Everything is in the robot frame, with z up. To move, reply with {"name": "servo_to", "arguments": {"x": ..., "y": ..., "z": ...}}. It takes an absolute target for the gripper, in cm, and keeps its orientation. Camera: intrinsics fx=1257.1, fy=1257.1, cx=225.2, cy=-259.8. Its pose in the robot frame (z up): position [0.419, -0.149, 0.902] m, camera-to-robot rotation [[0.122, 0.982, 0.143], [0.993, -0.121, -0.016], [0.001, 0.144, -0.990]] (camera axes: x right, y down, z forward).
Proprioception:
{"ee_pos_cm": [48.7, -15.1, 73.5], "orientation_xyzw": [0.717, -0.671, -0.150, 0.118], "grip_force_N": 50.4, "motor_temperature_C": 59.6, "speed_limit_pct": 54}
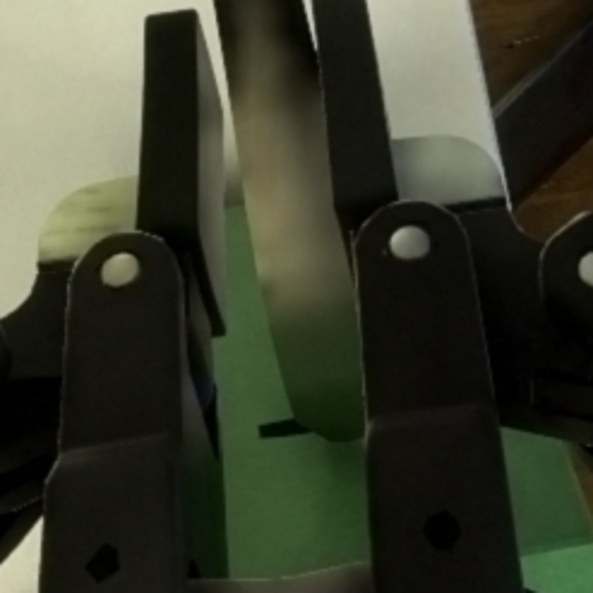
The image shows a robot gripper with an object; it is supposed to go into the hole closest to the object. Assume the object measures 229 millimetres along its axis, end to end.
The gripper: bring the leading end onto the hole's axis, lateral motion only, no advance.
{"name": "servo_to", "arguments": {"x": 48.8, "y": -15.7, "z": 72.9}}
